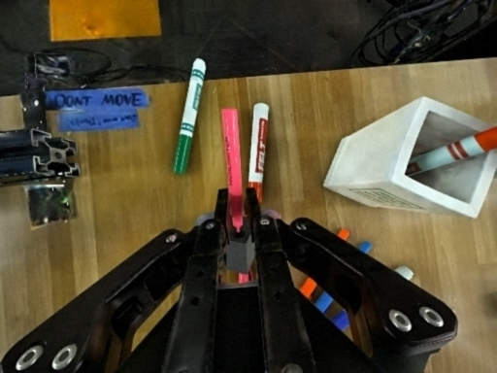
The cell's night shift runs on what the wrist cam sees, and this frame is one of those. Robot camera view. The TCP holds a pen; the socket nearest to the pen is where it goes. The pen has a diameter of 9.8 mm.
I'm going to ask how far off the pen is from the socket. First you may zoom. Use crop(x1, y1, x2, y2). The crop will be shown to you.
crop(180, 160, 280, 260)
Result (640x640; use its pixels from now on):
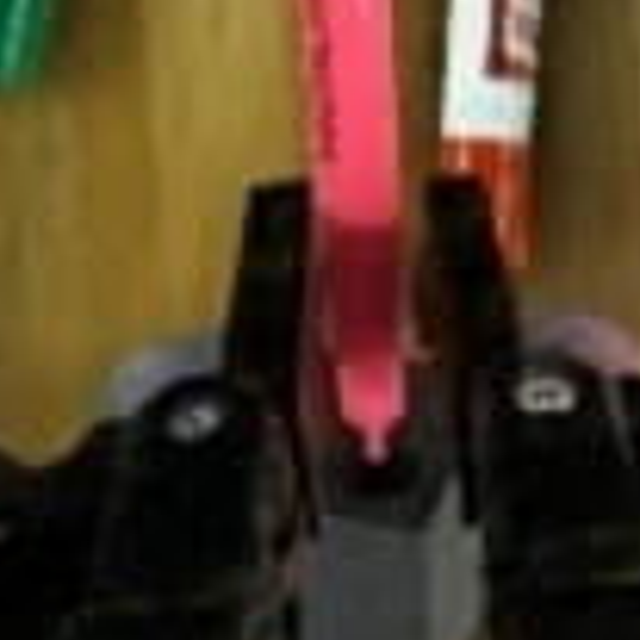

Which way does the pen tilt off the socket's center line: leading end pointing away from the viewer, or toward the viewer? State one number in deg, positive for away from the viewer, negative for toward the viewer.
9

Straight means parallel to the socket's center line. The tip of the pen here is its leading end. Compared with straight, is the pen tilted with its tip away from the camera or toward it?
It's tilted with its tip away from the camera.
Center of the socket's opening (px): (375,469)
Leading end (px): (376,458)
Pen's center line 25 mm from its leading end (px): (366,312)
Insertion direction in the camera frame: [0.03, 0.93, 0.35]
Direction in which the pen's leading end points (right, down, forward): [0.02, 0.87, 0.49]
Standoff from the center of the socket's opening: 1.7 mm
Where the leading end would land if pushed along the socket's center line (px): (377,469)
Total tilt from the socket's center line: 9 degrees
